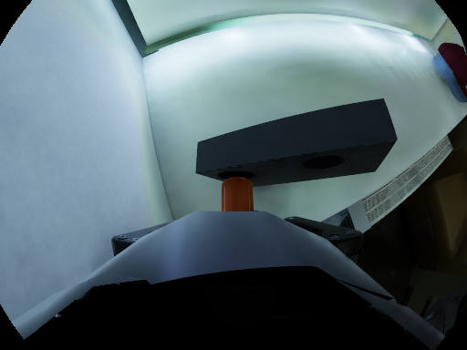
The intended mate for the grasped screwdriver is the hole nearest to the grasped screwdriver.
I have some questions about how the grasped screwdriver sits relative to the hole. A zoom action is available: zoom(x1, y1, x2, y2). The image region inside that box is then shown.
zoom(180, 140, 280, 240)
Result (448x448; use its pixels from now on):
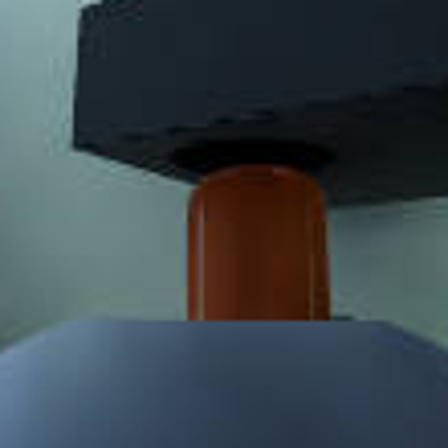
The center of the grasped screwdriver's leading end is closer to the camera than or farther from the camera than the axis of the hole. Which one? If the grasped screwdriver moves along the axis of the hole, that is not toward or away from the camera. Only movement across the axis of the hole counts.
farther
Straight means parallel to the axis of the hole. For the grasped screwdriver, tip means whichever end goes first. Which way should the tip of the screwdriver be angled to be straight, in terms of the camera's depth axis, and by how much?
Toward the camera, 11°
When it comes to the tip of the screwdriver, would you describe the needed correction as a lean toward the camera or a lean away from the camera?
Toward
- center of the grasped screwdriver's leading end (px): [255, 185]
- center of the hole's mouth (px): [254, 159]
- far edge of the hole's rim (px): [254, 176]
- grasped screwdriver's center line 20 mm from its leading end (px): [257, 273]
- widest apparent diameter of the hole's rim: 168 px
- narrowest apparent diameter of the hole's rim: 39 px
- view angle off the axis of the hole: 77°
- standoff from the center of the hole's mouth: 0.0033 m
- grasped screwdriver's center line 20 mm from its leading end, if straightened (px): [255, 276]
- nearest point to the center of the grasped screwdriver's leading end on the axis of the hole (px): [254, 175]
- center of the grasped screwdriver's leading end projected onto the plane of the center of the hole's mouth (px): [255, 171]
